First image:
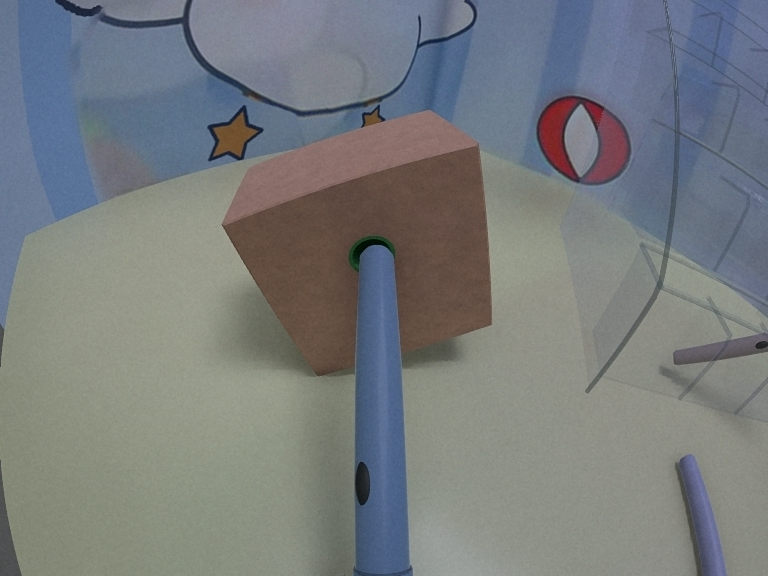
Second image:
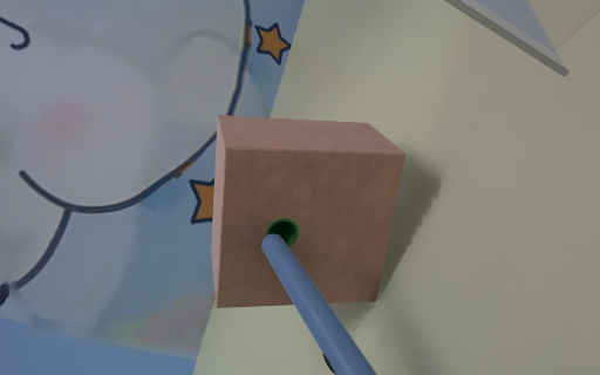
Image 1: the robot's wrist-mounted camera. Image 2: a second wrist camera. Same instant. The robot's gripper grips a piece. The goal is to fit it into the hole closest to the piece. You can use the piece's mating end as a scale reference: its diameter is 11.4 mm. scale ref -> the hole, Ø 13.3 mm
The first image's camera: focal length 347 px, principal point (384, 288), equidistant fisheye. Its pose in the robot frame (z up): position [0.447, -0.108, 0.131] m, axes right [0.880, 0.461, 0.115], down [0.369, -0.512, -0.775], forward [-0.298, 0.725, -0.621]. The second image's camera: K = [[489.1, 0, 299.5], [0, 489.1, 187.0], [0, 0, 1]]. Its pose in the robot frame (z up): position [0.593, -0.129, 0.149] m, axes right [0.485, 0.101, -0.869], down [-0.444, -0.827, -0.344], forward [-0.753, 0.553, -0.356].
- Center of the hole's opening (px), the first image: (372, 256)
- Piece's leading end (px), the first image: (376, 252)
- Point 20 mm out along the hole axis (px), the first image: (381, 294)
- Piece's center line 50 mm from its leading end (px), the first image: (379, 425)
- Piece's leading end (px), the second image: (269, 240)
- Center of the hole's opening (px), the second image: (282, 233)
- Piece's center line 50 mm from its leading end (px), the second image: (324, 325)
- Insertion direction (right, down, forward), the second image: [-0.21, -0.39, 0.90]
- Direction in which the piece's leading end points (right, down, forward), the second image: [-0.45, -0.56, 0.69]
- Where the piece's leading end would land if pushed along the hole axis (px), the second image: (266, 229)
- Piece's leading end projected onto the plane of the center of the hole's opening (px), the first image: (371, 235)

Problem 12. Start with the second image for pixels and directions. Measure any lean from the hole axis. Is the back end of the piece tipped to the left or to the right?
right

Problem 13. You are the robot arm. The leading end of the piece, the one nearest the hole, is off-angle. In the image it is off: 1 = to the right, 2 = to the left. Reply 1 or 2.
2

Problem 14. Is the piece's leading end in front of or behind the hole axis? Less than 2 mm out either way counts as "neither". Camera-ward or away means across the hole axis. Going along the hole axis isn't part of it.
In front

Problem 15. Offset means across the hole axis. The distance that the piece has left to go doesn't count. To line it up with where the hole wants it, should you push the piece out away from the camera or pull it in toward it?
Push out

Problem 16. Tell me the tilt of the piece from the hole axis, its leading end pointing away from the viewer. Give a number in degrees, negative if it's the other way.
-18

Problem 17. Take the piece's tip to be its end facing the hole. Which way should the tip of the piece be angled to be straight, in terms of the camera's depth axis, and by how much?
Away from the camera, 18°
